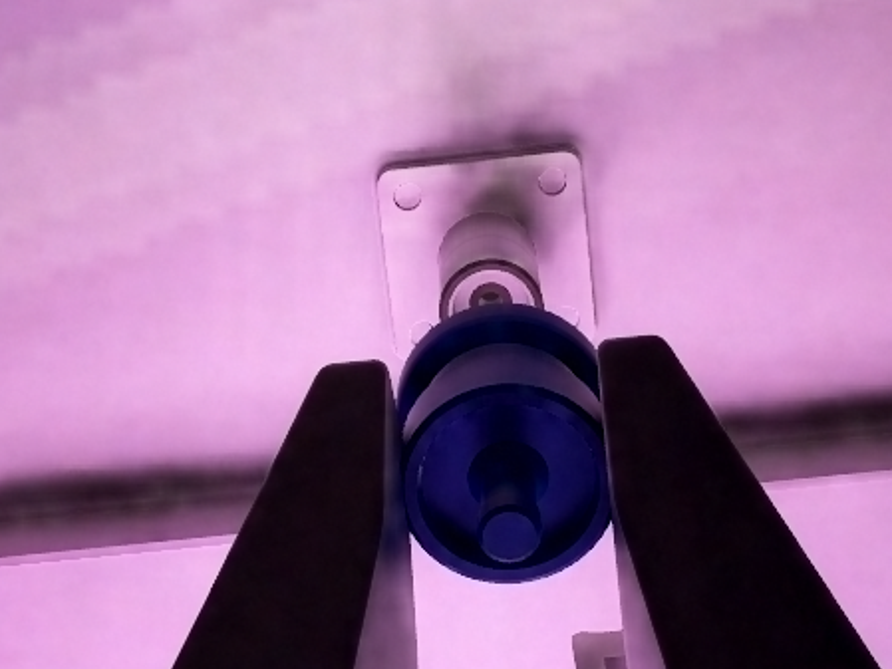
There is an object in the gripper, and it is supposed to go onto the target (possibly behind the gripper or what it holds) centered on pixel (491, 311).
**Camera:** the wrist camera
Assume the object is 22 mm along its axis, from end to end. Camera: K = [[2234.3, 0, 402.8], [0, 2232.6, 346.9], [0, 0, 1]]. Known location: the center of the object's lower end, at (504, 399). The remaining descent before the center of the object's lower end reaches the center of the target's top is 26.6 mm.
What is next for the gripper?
Move the object 2.1 mm away from the viewer. Then slide it straight on.
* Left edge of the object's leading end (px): (396, 408)
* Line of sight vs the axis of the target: 18°
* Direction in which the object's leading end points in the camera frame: [0.02, -0.34, 0.94]
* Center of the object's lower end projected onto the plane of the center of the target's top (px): (494, 286)
